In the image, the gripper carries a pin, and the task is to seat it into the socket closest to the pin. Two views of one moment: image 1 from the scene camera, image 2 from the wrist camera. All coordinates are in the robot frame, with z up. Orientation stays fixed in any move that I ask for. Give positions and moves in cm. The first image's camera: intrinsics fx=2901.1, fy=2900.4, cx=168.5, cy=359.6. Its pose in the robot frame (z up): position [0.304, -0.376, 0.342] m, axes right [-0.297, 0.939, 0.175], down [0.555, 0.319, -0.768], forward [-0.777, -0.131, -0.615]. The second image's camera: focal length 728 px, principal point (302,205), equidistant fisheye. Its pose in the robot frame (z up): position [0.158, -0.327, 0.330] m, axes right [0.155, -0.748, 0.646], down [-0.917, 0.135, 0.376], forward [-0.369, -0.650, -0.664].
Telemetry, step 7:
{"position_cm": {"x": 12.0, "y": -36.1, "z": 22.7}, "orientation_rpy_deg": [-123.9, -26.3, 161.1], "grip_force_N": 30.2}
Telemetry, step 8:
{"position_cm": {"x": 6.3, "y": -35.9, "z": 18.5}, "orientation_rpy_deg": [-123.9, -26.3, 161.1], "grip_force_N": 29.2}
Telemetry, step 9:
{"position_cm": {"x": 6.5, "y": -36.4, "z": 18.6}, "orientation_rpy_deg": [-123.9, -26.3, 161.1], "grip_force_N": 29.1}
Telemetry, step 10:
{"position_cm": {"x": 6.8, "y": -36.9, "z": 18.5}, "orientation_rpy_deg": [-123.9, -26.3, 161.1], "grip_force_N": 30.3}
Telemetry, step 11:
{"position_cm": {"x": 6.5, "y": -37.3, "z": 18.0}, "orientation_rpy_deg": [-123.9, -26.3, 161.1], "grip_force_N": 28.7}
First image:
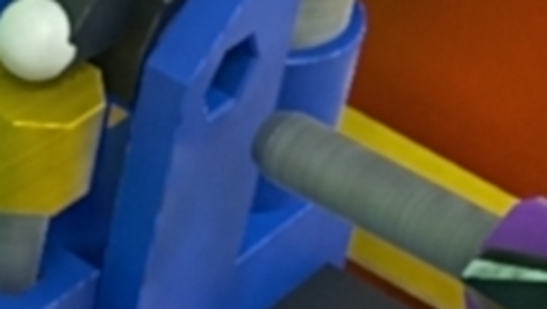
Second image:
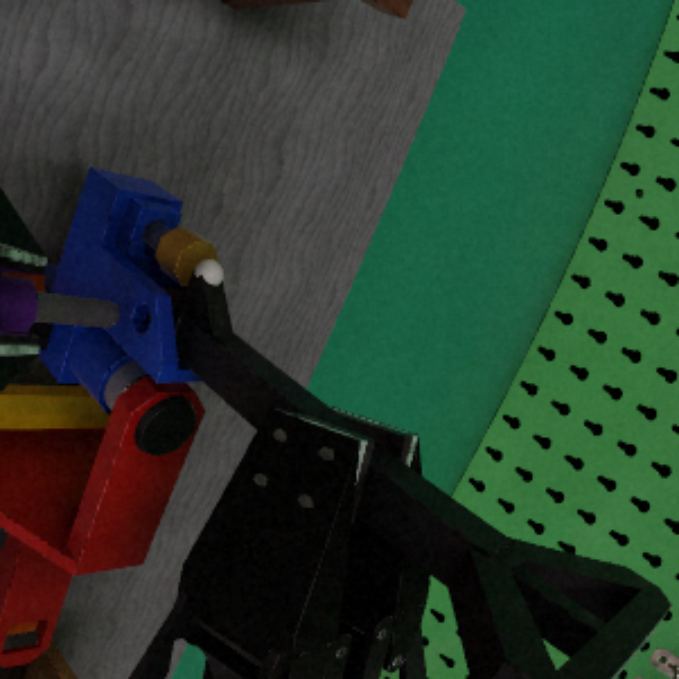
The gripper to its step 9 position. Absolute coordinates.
{"x": 6.5, "y": -36.4, "z": 18.6}

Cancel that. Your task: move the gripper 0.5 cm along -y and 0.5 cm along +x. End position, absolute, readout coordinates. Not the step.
{"x": 7.0, "y": -37.8, "z": 18.0}

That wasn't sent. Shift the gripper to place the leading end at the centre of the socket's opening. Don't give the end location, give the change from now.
{"x": 0.1, "y": -0.5, "z": 0.7}

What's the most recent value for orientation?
[-123.9, -26.3, 161.1]
